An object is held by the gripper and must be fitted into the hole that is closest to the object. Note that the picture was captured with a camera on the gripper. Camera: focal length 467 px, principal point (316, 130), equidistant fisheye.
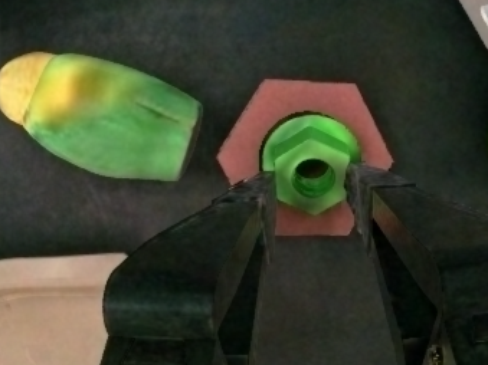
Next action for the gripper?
Tilt the object's tail end 7 degrees to the right and 16 degrees toward the top of the picture, pivoting on its leading end. Then push it straight in.

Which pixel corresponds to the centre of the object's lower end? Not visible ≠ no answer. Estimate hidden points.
(311, 161)

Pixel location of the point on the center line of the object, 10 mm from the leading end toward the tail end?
(312, 174)

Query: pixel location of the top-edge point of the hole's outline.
(307, 111)

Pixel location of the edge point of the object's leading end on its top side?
(312, 114)

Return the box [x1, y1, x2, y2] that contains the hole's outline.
[258, 111, 355, 207]

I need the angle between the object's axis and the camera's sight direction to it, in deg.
23 degrees

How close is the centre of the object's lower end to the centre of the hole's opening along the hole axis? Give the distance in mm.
Hard to tell when looking along the axis: about 1 to 18 mm. A look from the side would settle it.

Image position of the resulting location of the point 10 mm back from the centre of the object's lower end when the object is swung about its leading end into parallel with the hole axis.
(316, 165)

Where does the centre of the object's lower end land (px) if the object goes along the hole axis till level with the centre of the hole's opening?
(309, 159)
